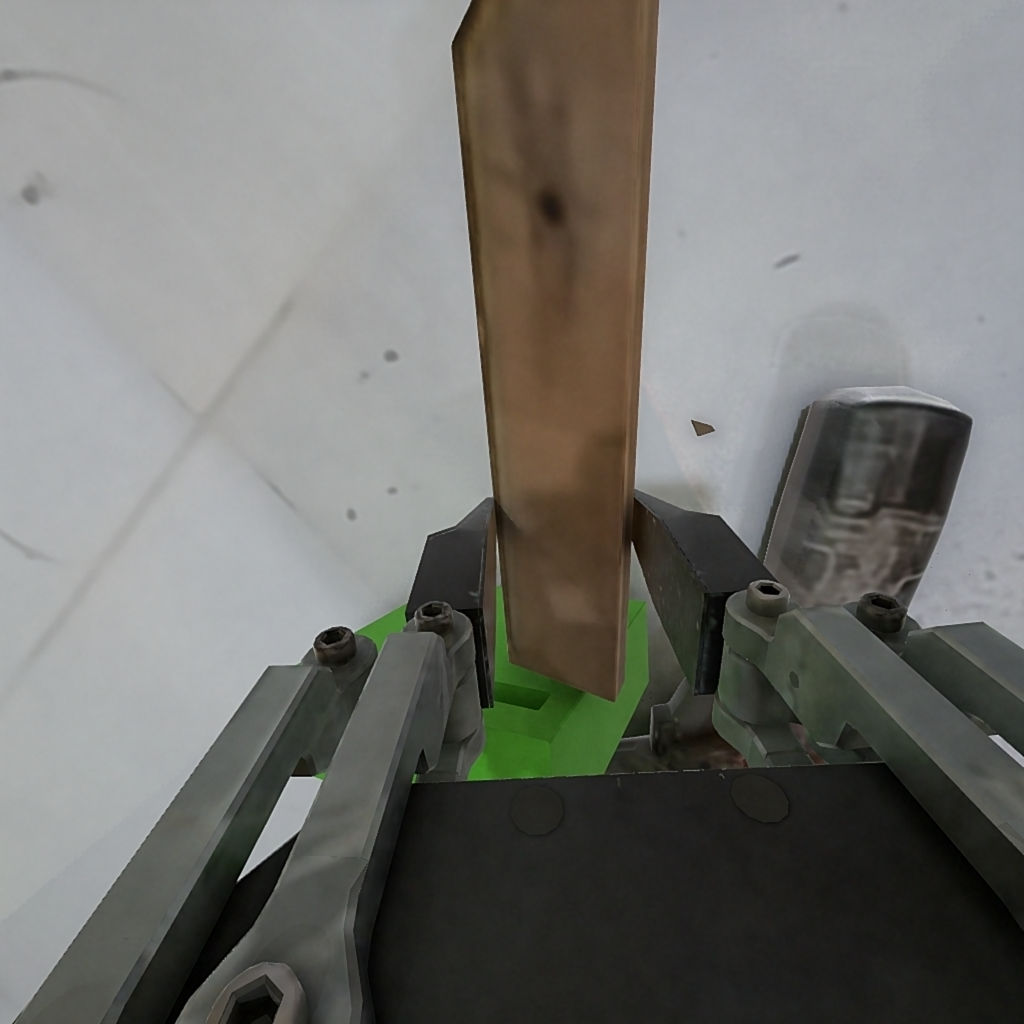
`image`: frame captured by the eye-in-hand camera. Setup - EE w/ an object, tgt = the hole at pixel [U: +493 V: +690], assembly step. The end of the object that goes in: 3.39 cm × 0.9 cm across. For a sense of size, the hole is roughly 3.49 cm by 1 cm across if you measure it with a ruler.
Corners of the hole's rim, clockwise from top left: [437, 688], [455, 673], [552, 692], [538, 710]
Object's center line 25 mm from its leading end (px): [563, 607]
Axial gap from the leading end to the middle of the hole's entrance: 0.0050 m
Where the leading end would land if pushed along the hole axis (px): [566, 688]
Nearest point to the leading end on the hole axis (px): [492, 675]
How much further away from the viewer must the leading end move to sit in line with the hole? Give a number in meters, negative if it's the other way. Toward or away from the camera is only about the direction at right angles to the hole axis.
0.0022
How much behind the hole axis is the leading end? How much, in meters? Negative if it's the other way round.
-0.0022
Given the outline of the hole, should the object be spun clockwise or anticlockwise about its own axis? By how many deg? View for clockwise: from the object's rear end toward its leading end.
Anticlockwise, 2 degrees
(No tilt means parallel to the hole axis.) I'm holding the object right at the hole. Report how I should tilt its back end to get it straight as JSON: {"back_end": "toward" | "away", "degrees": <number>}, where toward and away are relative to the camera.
{"back_end": "away", "degrees": 17}
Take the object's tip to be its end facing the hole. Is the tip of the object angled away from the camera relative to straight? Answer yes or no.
yes
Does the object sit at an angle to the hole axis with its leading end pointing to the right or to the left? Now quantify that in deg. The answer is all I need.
0 degrees
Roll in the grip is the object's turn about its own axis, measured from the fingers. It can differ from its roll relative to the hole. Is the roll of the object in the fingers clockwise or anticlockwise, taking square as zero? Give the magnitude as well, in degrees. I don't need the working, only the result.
Clockwise, 29 degrees
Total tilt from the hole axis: 17 degrees
